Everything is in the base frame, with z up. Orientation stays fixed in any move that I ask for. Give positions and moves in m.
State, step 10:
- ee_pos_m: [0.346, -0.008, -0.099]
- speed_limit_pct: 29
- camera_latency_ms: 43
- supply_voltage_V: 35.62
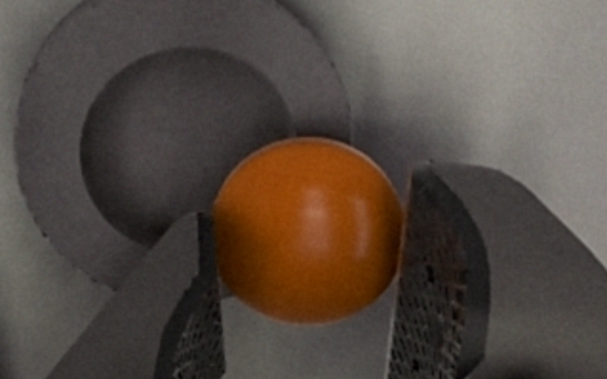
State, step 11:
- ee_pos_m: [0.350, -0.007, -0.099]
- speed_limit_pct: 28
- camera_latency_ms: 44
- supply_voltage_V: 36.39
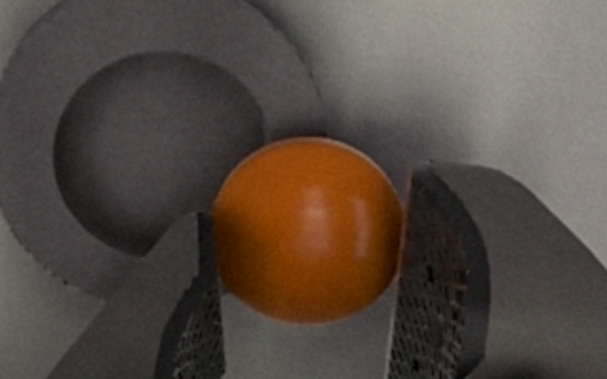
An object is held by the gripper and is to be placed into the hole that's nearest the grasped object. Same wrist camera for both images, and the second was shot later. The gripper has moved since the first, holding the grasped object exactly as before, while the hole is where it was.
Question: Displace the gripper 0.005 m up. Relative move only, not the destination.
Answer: [0.000, 0.000, 0.005]
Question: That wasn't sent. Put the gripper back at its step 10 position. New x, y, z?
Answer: [0.346, -0.008, -0.099]
